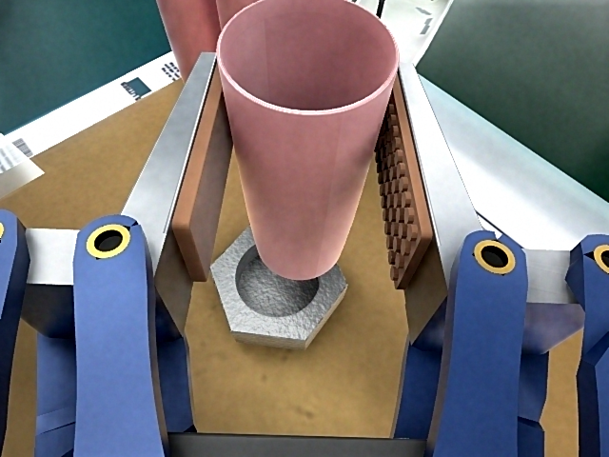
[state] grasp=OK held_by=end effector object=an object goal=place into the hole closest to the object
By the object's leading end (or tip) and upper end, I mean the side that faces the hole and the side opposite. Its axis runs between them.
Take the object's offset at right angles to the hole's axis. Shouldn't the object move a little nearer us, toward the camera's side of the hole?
Yes
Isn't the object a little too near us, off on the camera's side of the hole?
No
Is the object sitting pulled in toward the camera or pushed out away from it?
Pushed out away from the camera, 8.5 mm.
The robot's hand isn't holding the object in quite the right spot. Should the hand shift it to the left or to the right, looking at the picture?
It should shift it to the left.
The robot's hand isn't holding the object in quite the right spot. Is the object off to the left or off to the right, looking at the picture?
It's off to the right.
